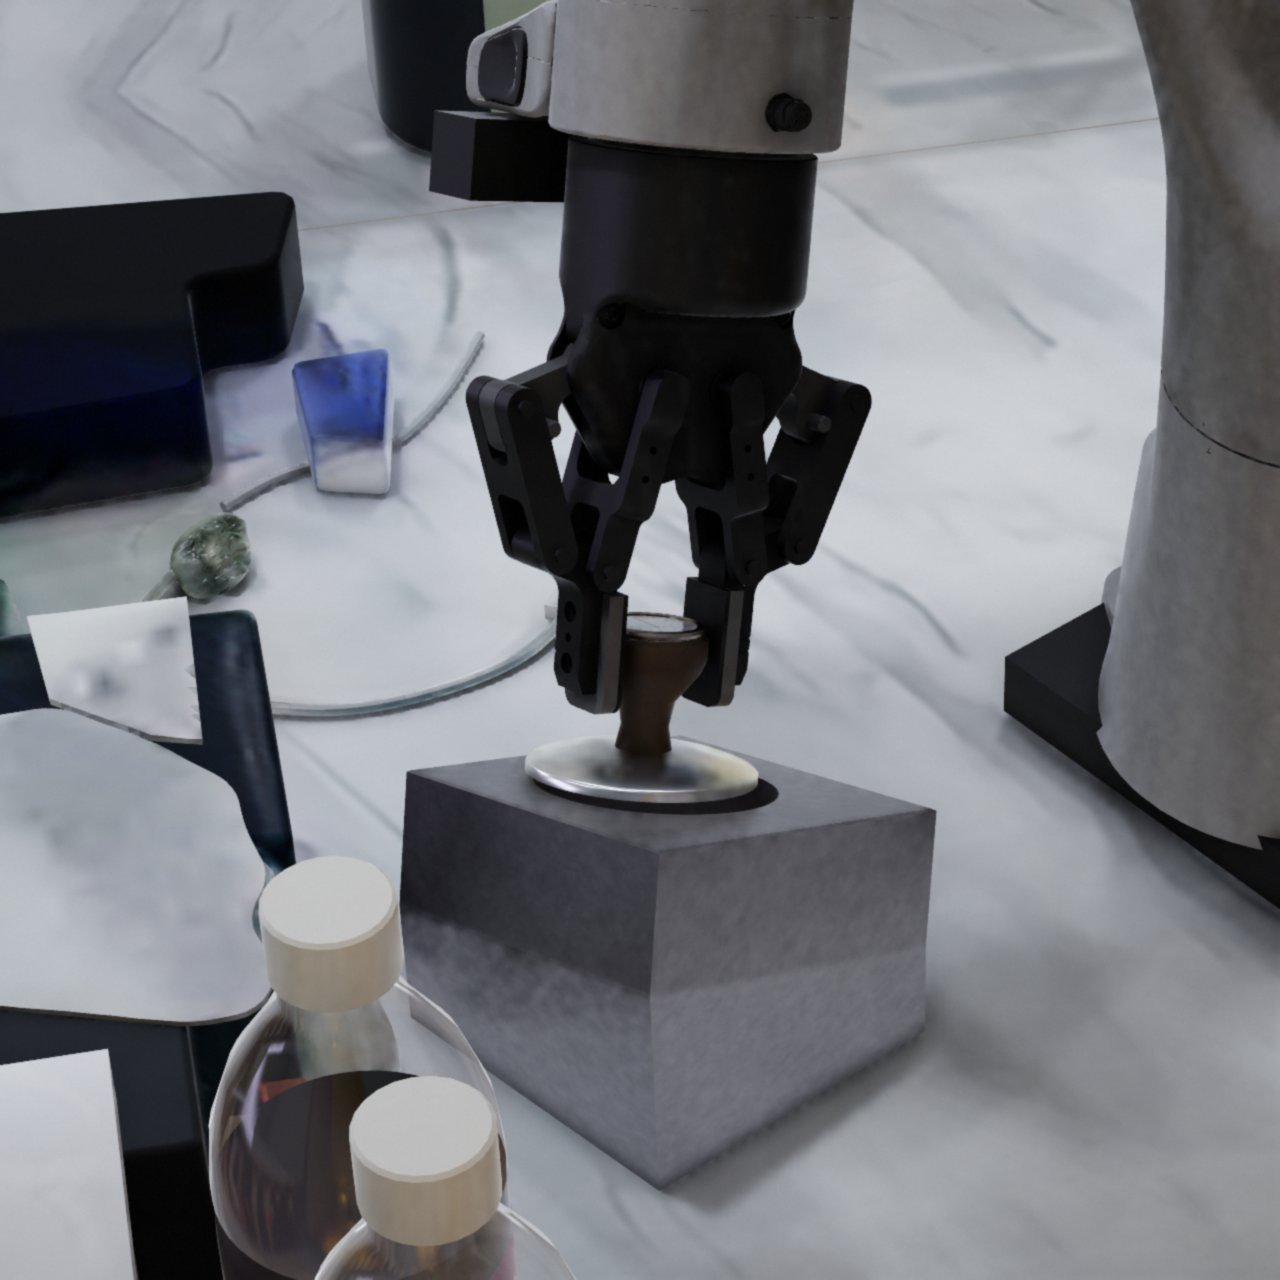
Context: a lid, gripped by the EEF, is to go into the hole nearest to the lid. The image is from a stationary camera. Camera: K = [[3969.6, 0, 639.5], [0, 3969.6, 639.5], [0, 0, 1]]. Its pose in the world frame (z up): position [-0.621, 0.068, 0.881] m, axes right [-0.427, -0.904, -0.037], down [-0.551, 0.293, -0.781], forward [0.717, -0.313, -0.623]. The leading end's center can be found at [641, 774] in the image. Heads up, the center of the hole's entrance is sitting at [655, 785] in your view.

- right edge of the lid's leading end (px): [757, 782]
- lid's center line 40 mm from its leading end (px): [649, 648]
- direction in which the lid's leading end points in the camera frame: [-0.07, 0.98, 0.20]
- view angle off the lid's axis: 76.8°
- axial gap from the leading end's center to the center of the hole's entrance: 2.8 mm
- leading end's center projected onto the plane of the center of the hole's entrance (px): [640, 783]
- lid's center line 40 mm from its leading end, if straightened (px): [649, 648]
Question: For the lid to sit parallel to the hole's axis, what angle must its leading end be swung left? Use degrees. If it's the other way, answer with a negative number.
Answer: -0.1
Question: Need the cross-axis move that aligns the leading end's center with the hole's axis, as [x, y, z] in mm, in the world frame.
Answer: [-3.6, -3.5, 0.4]
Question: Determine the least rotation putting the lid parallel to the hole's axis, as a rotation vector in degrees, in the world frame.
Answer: [0, 1, 0]
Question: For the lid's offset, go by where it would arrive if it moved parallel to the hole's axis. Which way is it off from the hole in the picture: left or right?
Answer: Left
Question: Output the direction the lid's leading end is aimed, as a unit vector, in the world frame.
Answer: [-0.37, 0.28, -0.88]
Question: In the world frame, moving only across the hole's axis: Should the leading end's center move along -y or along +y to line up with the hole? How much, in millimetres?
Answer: -y, 3.5 mm
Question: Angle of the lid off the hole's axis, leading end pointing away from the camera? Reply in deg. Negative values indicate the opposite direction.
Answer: 0.5
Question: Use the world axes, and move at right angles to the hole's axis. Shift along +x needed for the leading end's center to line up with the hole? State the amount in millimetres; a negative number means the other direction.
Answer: -3.6
